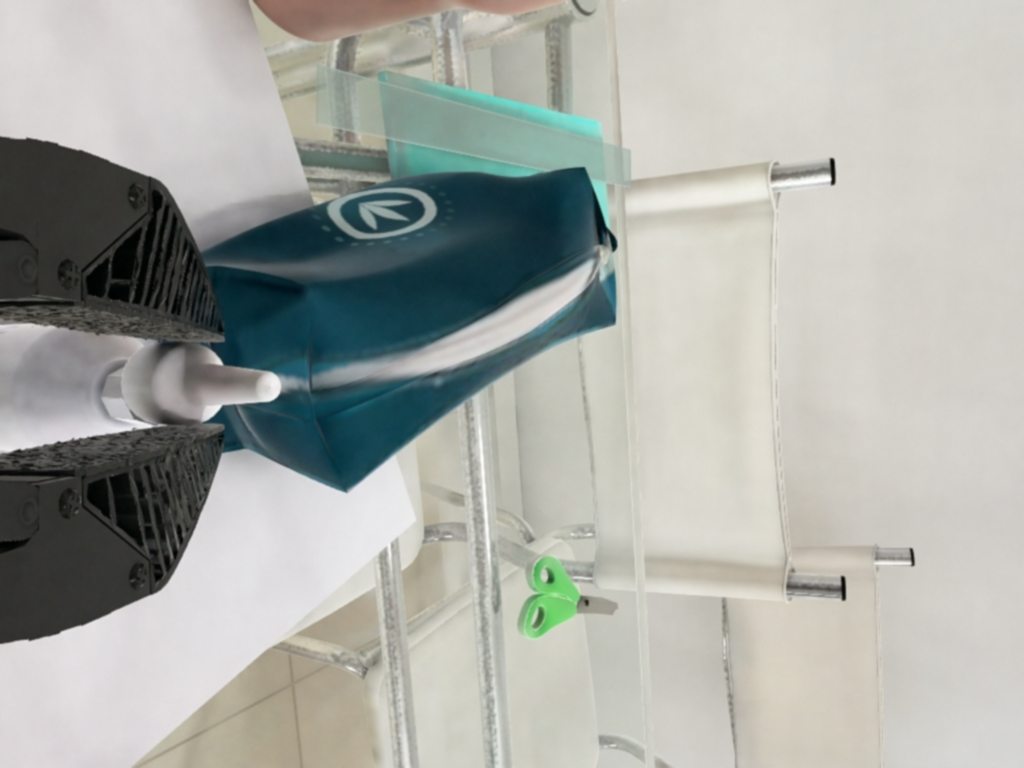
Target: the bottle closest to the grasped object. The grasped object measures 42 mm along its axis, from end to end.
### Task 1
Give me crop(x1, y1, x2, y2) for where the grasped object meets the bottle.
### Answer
crop(60, 200, 350, 490)
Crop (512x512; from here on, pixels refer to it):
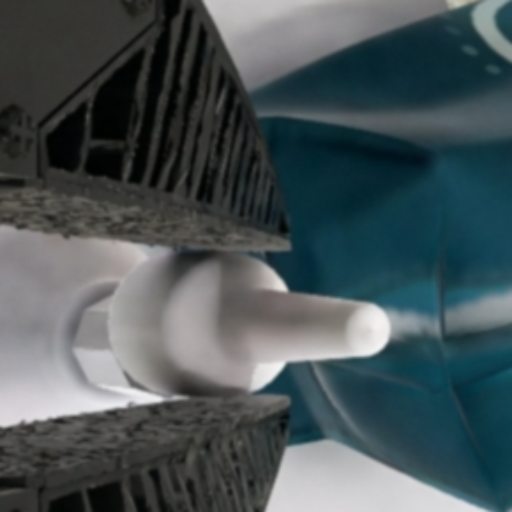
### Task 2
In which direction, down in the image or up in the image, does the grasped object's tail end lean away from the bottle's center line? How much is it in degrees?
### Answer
0 degrees
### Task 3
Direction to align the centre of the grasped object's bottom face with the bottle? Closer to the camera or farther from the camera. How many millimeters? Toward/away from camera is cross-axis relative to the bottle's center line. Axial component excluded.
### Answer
farther, 2.9 mm
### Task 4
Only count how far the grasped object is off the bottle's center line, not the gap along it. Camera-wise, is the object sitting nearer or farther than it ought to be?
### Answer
nearer
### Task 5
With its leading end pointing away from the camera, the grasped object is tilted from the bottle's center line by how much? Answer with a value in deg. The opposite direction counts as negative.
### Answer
-1
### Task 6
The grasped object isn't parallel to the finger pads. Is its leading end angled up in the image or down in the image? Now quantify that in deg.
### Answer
0 degrees
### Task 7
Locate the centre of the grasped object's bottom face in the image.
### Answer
[175, 323]
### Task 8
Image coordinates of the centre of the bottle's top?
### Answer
[165, 345]
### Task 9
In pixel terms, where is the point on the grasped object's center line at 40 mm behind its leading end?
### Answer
[360, 329]
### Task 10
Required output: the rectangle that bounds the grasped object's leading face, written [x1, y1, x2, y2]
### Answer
[104, 251, 241, 395]
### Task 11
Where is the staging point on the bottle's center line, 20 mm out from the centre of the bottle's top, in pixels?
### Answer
[245, 350]
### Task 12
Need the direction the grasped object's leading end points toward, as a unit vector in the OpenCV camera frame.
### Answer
[-0.80, -0.02, 0.60]
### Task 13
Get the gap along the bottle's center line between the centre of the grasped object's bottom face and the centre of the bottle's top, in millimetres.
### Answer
7.6 mm
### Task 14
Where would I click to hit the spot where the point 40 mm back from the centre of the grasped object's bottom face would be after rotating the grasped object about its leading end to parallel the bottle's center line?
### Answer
[356, 331]
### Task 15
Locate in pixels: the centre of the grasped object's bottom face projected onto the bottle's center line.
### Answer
[194, 347]
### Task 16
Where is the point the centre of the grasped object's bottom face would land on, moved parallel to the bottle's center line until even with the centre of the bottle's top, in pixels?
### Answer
[146, 322]
